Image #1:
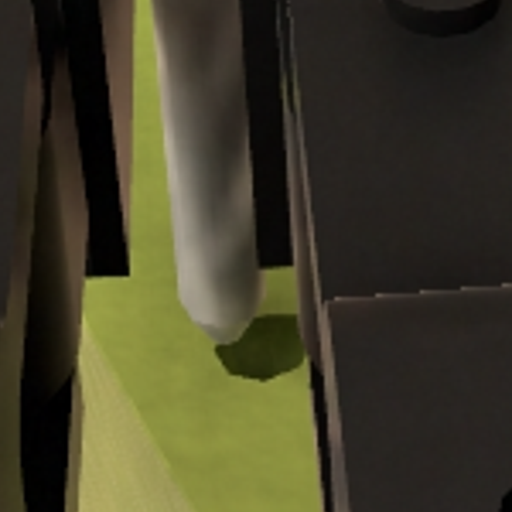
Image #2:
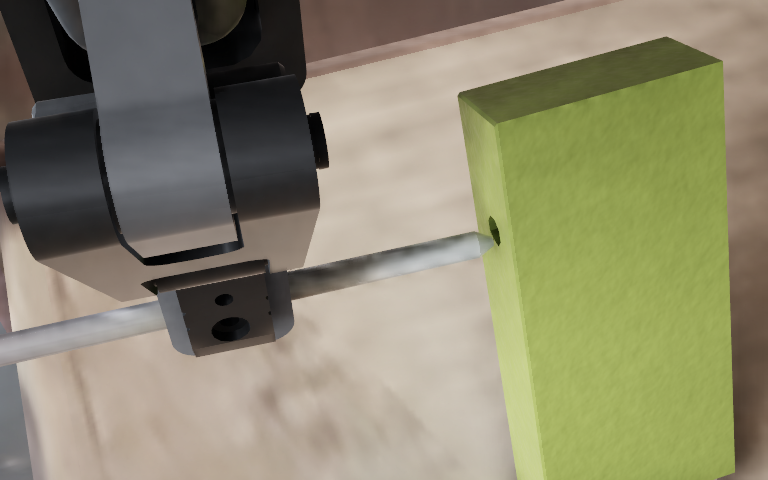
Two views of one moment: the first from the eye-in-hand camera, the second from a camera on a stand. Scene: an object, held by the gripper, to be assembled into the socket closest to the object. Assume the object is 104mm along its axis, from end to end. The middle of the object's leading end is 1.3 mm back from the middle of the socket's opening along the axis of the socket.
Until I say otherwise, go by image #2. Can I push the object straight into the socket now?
No. Swing the object's back end 4 degrees down in the image and 3 degrees towards the camera, pivoting on its leading end. Shift the object 1.7 mm up in the image and 1.3 mm away from the camera. Then push it straight in.
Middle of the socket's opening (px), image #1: (263, 344)
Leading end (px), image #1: (225, 332)
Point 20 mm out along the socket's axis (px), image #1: (217, 103)
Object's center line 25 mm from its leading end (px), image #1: (201, 19)
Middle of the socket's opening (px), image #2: (494, 231)
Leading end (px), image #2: (492, 241)
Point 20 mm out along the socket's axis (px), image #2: (396, 260)
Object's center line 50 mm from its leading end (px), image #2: (234, 298)
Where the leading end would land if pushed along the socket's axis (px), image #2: (498, 239)
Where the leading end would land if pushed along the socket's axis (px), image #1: (228, 347)
